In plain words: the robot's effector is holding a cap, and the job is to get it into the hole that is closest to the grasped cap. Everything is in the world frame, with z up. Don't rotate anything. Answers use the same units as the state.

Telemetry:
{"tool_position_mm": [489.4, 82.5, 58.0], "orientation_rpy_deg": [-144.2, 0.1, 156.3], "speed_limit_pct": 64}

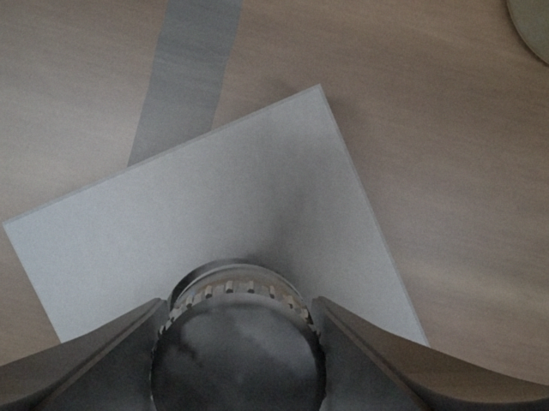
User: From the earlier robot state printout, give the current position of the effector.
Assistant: [489.4, 82.5, 58.0]
